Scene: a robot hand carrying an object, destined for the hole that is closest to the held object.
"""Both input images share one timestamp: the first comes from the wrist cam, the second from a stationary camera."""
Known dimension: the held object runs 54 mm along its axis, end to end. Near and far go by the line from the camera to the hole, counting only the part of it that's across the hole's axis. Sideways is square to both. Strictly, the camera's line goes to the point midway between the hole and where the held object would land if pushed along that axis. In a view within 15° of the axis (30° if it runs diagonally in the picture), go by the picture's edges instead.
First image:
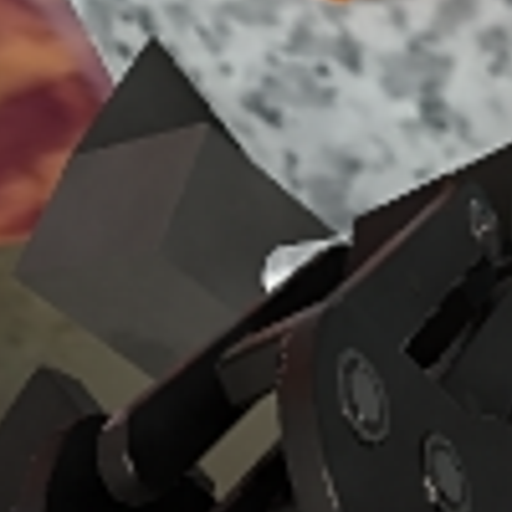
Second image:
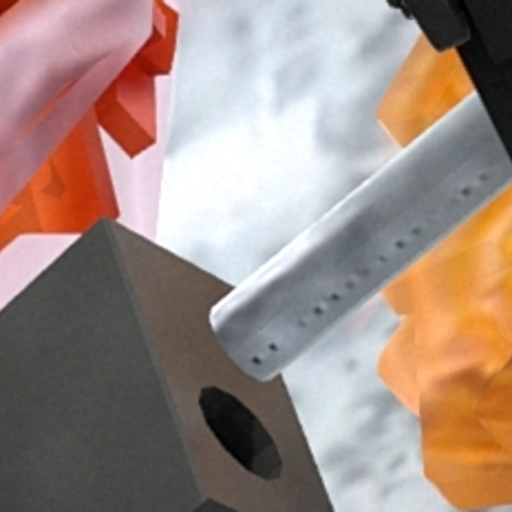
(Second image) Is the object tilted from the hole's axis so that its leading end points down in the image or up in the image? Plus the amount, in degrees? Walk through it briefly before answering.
Leading end at [241, 344]
20 mm back along its center line: [412, 204]
If it were straight, that would be at [407, 198]
The difference has a component of 7.6 px down in the image
At about 11.87 px/mm, that's 7.6 / 11.87 = 0.6 mm
Its tail end leans asin(0.6 / 20) = 2° that way, so its leading end points up in the image
Final answer: 2° up

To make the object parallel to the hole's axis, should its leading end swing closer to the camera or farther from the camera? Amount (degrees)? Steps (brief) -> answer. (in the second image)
Leading end at [241, 344]
20 mm back along its center line: [412, 204]
If it were straight, that would be at [407, 198]
The difference has a component of 0.1 px farther from the camera
At about 3.79 px/mm, that's 0.1 / 3.79 = 0.0 mm
Its tail end leans asin(0.0 / 20) = 0° that way
Final answer: 0°

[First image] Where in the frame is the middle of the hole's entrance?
[288, 278]

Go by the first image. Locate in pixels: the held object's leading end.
[284, 278]

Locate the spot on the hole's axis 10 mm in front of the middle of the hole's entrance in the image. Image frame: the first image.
[339, 271]

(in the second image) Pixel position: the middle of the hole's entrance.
[240, 432]

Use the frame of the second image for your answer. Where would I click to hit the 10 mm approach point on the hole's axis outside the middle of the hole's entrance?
[322, 362]

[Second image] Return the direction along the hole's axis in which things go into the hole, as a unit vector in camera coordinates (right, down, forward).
[-0.68, 0.58, 0.46]

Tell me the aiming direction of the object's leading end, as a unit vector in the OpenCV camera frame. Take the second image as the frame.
[-0.70, 0.55, 0.45]

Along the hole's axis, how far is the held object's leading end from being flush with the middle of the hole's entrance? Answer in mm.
5.1 mm

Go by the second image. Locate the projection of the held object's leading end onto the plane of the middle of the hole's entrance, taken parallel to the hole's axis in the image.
[201, 379]

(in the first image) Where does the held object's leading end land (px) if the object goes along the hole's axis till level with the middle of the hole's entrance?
[258, 282]
